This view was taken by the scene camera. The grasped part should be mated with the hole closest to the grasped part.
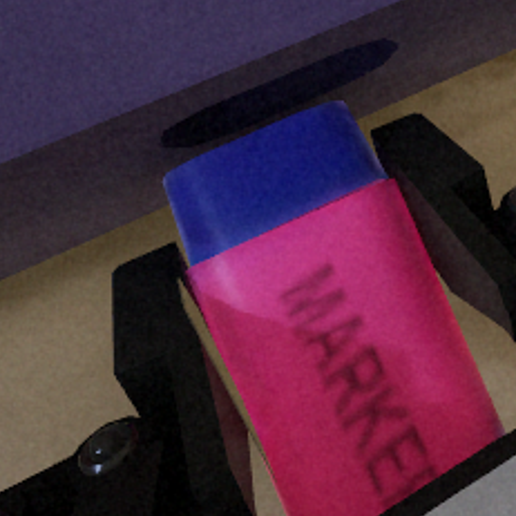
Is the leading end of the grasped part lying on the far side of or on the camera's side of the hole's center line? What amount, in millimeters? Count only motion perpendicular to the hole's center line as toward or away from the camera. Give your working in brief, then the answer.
Leading end at (257,140), hole at (285,94)
Gap along the axis ≈ 2.8 mm
Pushed straight in, it lands at (248,120)
Its miss has a component of 10.6 px away from the camera
Scale that way ≈ 1.82 px/mm
Offset = 10.6 / 1.82 = 5.8 mm
So: 5.8 mm to the far side
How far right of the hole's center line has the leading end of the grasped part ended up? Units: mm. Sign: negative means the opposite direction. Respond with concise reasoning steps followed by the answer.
Leading end at (257,140), hole at (285,94)
Gap along the axis ≈ 2.8 mm
Pushed straight in, it lands at (248,120)
Its miss has a component of 44.9 px left
Scale that way ≈ 8.68 px/mm
Offset = 44.9 / 8.68 = 5.2 mm
So: -5.2
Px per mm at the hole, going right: 8.8
